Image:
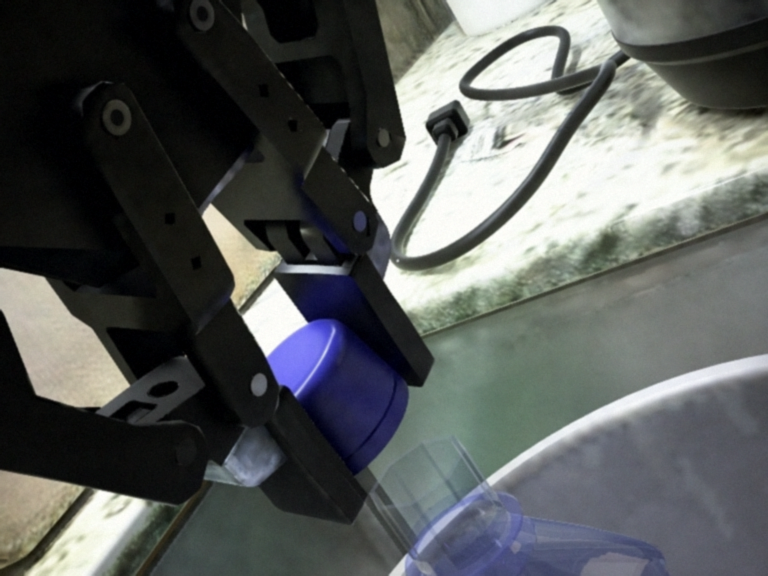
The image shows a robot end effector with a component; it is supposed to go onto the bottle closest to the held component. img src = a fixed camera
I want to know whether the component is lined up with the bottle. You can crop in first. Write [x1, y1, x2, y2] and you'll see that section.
[170, 186, 560, 576]
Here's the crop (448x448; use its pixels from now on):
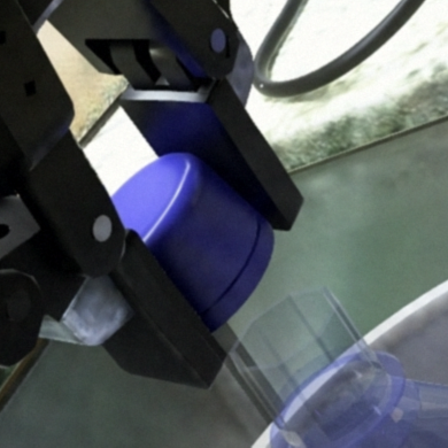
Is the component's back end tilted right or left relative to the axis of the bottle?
left
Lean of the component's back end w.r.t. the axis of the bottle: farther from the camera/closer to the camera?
closer
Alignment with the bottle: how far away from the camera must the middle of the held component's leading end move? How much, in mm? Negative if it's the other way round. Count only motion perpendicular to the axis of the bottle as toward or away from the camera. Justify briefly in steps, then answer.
Lower end at (211, 281), bottle at (283, 328)
Gap along the axis ≈ 19.7 mm
Pushed straight on, it lands at (264, 356)
Its miss has a component of 12.2 px closer to the camera
Scale that way ≈ 2.26 px/mm
Offset = 12.2 / 2.26 = 5.4 mm
Answer: 5.4
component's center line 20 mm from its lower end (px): (141, 216)
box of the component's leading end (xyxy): [151, 217, 274, 348]
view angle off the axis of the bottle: 64°
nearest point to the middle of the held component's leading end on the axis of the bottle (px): (232, 253)
